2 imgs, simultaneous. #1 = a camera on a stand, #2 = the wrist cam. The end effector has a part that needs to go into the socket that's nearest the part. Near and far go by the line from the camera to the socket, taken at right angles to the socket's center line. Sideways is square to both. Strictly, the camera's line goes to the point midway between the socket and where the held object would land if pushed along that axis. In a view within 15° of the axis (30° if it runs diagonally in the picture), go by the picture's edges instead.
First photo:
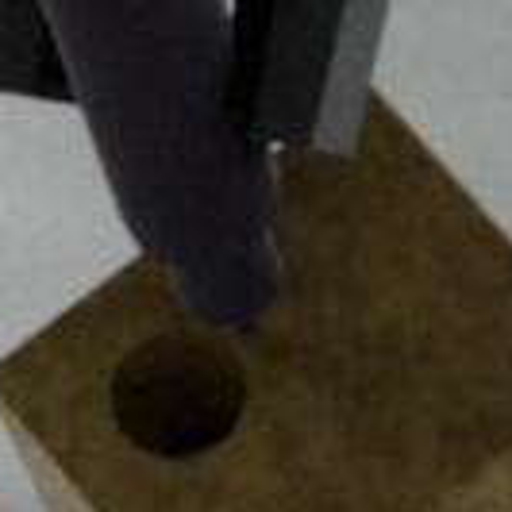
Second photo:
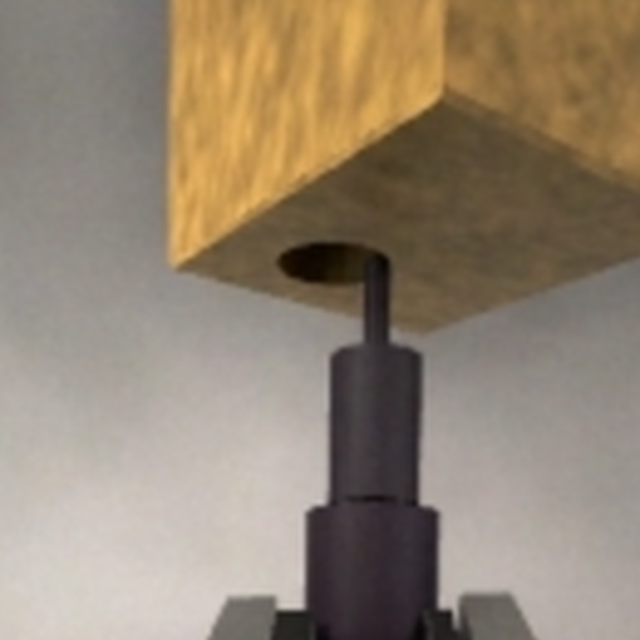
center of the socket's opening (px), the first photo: (178, 393)
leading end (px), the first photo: (245, 329)
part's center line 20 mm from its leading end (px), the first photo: (201, 199)
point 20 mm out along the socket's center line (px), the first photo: (127, 274)
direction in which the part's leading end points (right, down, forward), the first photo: [0.14, 0.42, 0.90]
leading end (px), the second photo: (378, 253)
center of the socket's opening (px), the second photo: (333, 265)
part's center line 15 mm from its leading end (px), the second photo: (374, 443)
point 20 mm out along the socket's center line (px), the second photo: (329, 502)
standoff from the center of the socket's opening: 1.0 mm
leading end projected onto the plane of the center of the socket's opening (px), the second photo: (378, 240)
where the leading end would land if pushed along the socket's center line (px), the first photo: (248, 335)

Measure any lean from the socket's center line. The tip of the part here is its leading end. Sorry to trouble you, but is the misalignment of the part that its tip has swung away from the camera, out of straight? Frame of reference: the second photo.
Yes

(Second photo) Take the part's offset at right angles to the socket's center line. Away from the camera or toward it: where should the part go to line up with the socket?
Away from it
